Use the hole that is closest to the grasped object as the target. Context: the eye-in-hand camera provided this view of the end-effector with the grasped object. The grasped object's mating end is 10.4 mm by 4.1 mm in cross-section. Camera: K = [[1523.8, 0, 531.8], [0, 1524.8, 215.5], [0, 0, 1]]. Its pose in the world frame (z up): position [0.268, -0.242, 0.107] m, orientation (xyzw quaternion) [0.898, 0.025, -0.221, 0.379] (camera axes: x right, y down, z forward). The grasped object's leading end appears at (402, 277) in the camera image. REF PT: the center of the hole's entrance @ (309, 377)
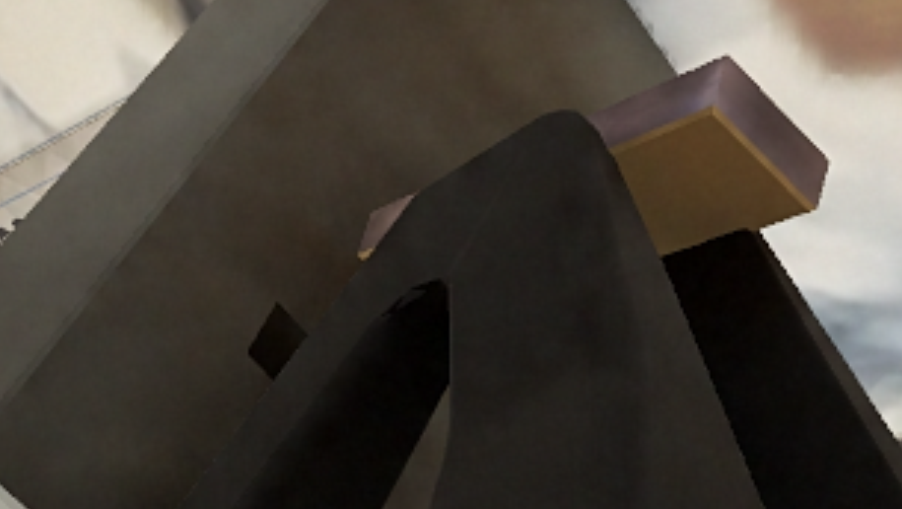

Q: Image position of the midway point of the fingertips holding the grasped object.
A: (581, 201)

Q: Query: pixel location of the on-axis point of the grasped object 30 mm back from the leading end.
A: (721, 161)

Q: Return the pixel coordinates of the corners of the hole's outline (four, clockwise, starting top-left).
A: (277, 301), (371, 402), (341, 451), (243, 350)

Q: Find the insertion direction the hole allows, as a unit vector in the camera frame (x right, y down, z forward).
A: [-0.73, 0.16, 0.67]

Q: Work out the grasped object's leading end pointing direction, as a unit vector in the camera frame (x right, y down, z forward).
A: [-0.70, 0.26, 0.66]

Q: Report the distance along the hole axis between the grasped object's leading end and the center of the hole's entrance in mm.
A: 3.9 mm

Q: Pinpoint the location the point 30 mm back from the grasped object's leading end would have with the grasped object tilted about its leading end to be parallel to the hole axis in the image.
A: (734, 210)

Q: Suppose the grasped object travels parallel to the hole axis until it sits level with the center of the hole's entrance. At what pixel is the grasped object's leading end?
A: (367, 284)

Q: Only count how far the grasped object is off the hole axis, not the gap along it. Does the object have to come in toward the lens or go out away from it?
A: in

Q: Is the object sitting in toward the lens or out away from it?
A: out

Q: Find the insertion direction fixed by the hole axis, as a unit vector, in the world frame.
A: [-0.87, -0.49, 0.00]

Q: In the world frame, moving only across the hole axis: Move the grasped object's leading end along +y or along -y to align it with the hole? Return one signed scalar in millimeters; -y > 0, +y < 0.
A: 0.3

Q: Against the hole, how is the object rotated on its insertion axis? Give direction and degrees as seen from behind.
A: Anticlockwise 8.1°

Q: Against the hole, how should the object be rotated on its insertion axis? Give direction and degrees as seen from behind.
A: Clockwise 8.1°

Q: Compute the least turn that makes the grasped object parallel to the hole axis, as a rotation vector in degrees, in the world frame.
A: [2, -3, -5]

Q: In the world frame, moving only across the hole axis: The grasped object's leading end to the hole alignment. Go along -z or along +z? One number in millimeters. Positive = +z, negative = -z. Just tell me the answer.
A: 9.1

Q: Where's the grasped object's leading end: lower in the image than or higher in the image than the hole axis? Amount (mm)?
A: higher, 6.0 mm
